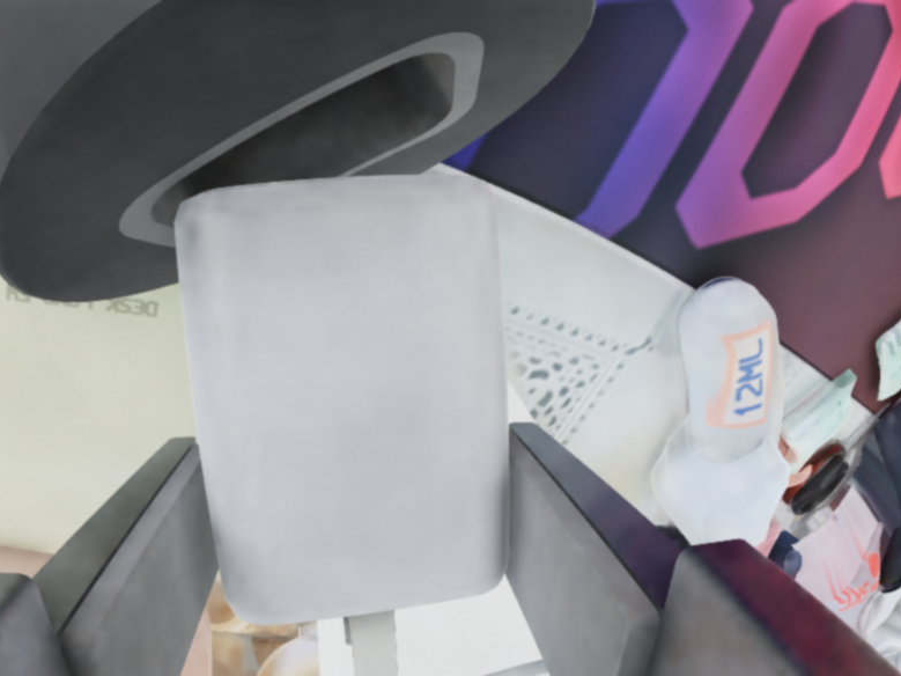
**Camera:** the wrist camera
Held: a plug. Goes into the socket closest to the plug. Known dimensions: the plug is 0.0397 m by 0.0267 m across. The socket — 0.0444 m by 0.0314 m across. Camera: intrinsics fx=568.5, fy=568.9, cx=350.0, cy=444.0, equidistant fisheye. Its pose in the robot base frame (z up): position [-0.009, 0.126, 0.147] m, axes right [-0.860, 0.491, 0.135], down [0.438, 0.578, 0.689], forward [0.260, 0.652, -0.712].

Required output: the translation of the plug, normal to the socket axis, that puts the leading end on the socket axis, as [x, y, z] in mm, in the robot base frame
[0.0, 1.9, -2.7]
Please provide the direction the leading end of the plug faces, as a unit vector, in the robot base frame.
[-0.42, -0.76, -0.51]
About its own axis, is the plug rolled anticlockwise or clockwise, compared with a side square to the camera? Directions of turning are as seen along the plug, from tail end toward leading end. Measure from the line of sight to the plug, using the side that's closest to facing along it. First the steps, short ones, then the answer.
Across its leading end, its midline runs from (186, 208) to (468, 190)
Square to the camera, that would run from (189, 211) to (473, 187)
So it's rolled about 6° clockwise
Answer: clockwise
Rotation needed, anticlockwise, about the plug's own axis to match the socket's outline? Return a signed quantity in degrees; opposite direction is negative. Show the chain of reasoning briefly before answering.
Across its leading end, its midline runs from (186, 208) to (468, 190)
Matched to the socket, that would run from (196, 214) to (476, 182)
So it's rolled about 15° clockwise
Answer: 15
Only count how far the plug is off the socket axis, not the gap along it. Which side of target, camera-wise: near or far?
Near.
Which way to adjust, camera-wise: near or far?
Far.
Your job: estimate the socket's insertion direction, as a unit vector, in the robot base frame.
[-0.05, -0.82, -0.57]
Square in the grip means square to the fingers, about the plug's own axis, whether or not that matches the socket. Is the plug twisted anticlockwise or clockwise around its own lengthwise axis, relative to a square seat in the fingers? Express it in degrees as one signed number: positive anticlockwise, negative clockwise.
-7
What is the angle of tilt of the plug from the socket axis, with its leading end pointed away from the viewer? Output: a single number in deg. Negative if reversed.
-3
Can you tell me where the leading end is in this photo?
(330, 194)
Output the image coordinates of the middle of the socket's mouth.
(312, 154)
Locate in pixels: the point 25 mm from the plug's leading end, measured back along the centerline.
(346, 379)
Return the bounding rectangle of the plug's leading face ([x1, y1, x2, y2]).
[178, 169, 484, 220]
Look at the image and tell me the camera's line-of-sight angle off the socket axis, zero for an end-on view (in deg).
70
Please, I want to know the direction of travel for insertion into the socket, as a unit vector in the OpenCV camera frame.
[-0.44, -0.89, -0.14]
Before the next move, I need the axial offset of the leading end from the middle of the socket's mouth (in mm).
7.6
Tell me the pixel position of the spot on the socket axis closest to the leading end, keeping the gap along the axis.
(336, 198)
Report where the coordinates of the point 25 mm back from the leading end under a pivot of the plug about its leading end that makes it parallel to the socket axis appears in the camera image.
(415, 362)
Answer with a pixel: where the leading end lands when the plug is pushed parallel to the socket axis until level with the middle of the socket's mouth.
(306, 148)
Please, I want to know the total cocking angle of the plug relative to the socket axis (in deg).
22
